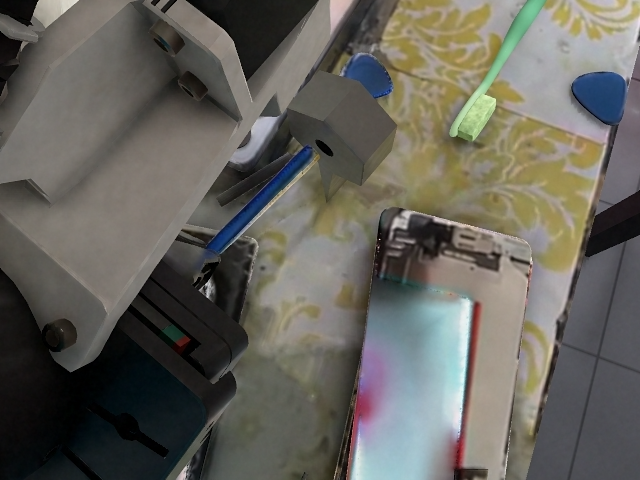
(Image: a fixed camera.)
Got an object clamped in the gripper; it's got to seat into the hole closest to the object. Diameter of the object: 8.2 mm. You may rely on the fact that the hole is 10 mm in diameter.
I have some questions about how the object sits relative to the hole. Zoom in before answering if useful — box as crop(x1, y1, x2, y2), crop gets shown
crop(230, 80, 350, 200)
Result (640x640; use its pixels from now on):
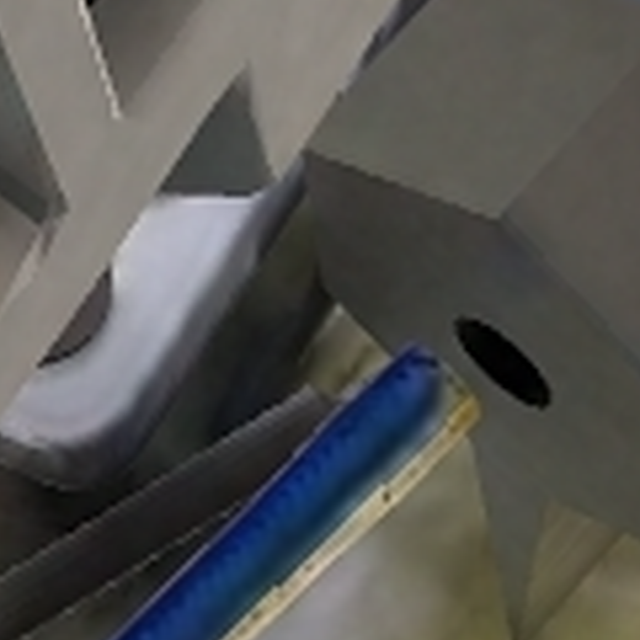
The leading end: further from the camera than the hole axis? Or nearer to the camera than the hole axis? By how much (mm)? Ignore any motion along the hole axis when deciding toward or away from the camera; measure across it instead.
Nearer, 2 mm
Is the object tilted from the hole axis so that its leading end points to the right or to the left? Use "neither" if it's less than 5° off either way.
neither
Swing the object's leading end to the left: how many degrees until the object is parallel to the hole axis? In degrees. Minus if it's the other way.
3
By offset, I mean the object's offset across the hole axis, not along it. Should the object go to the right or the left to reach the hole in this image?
The right
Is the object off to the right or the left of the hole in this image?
The left
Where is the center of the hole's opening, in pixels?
(503, 363)
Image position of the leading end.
(442, 382)
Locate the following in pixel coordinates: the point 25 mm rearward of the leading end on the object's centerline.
(219, 601)
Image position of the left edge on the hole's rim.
(456, 319)
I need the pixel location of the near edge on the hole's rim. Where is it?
(517, 347)
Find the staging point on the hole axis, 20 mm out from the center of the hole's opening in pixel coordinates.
(340, 545)
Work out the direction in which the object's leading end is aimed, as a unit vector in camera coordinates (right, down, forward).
[0.68, -0.70, 0.20]
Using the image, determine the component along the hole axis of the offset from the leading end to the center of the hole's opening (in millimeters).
5 mm
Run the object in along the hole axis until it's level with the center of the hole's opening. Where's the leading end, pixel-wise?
(484, 334)
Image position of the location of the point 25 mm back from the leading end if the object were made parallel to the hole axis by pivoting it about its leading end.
(233, 614)
